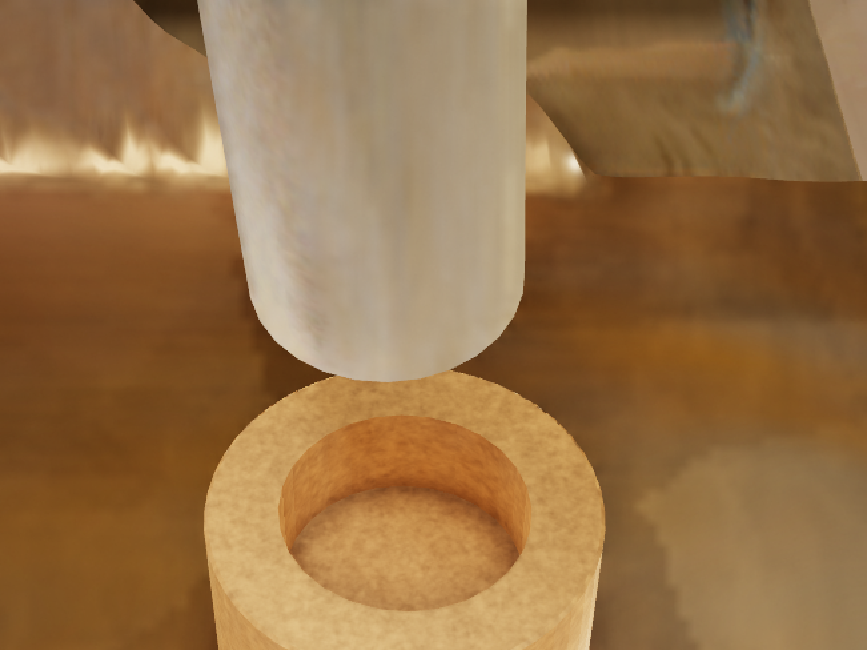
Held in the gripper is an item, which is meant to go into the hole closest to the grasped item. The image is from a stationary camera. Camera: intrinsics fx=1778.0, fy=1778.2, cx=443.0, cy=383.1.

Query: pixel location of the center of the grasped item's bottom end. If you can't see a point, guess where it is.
(386,275)
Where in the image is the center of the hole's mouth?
(405,508)
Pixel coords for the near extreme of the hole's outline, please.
(405,612)
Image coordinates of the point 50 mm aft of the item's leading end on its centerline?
(375,15)
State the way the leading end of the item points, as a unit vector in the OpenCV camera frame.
[0.00, 0.61, 0.79]
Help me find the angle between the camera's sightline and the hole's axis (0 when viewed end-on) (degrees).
39 degrees
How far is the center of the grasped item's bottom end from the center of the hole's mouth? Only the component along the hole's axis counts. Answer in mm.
49.8 mm
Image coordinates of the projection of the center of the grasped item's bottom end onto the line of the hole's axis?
(406,293)
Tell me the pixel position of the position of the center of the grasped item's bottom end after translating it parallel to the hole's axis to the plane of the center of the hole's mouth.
(387,490)
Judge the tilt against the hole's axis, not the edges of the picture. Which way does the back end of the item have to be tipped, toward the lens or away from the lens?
Away from the lens
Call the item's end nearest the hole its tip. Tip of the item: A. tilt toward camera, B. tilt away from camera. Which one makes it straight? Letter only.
A
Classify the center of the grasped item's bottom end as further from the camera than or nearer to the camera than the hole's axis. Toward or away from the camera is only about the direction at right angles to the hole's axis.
Further
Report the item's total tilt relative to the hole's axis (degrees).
6 degrees
